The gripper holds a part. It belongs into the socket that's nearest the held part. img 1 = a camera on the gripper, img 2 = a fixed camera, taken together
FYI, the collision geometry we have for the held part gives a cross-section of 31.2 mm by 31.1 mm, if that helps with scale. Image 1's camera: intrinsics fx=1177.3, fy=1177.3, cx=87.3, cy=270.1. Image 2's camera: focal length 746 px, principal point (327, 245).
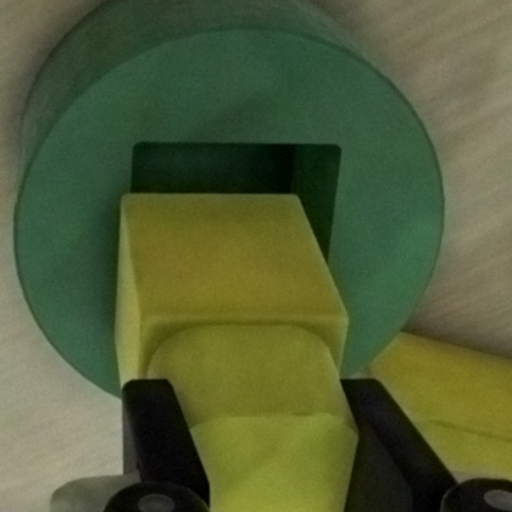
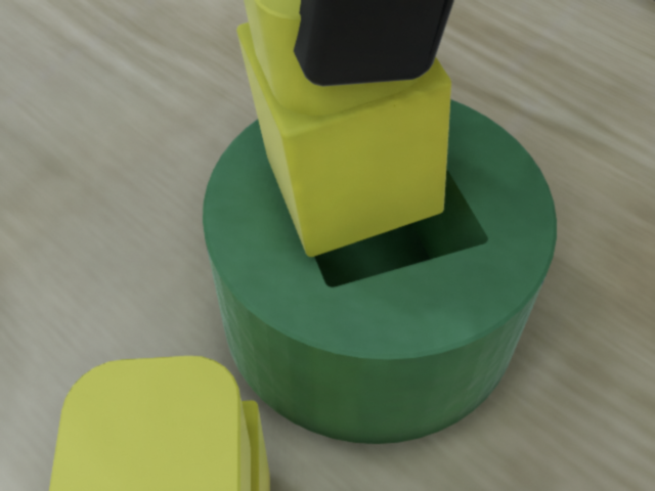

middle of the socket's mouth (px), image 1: (229, 239)
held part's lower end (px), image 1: (203, 268)
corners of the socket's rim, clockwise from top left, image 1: (132, 141), (342, 144), (319, 328), (124, 327)
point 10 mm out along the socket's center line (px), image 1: (238, 263)
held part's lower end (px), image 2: (352, 182)
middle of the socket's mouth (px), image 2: (378, 201)
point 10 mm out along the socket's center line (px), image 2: (381, 170)
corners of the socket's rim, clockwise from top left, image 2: (275, 163), (422, 127), (490, 242), (327, 289)
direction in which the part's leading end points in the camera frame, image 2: [0.09, 0.55, 0.83]
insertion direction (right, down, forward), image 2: [0.00, 0.60, 0.80]
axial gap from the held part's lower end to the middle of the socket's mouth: 3 mm
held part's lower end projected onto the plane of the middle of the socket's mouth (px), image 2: (351, 190)
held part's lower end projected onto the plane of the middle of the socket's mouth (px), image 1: (201, 262)
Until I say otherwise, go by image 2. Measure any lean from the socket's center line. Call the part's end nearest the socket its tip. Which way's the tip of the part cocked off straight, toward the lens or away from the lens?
Away
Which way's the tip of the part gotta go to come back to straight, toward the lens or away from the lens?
Toward
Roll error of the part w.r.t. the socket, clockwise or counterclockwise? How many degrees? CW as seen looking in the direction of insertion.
clockwise, 0.1 degrees
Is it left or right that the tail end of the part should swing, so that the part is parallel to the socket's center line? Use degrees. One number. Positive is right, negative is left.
5.1
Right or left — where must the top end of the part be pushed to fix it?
It must be pushed to the right.
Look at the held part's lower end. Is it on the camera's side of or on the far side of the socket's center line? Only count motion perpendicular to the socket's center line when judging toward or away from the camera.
far side
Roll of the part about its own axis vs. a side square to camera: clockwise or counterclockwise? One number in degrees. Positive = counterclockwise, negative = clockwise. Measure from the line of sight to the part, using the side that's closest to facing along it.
15.7
